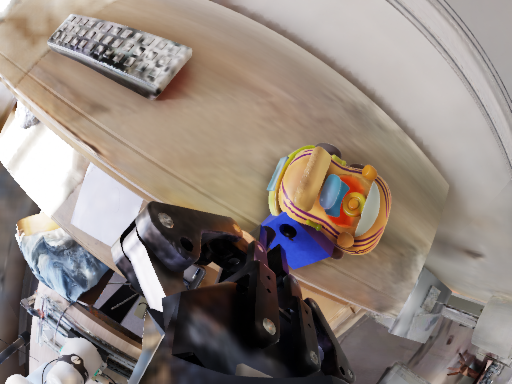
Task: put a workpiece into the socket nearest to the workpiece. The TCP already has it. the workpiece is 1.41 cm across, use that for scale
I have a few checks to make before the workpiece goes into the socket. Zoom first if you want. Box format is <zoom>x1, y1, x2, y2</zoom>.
<zoom>240, 160, 340, 260</zoom>
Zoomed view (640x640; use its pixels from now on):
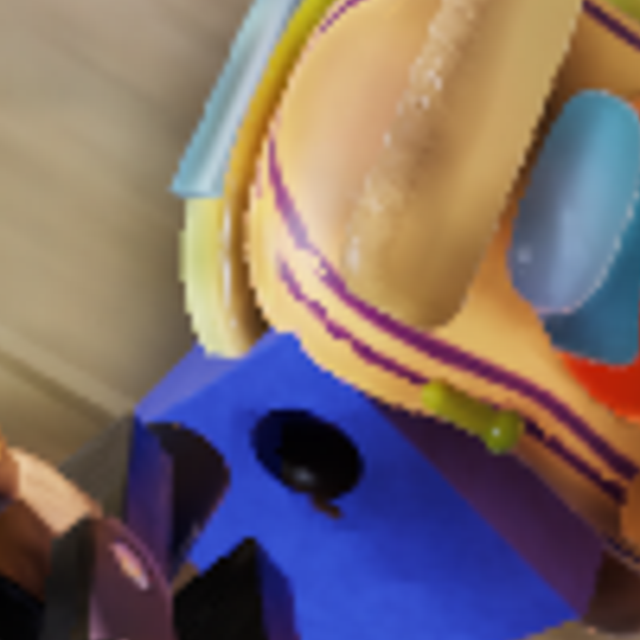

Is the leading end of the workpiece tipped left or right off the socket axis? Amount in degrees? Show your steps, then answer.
Leading end at (181, 462)
10 mm back along its center line: (146, 514)
If it were straight, that would be at (147, 514)
The difference has a component of 0.3 px left
At about 8.13 px/mm, that's 0.3 / 8.13 = 0.0 mm
Its back end leans asin(0.0 / 10) = 0° that way
Final answer: 0°
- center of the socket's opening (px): (306, 454)
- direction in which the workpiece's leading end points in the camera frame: [0.46, -0.53, 0.71]
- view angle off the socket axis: 48°
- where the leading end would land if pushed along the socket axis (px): (219, 404)
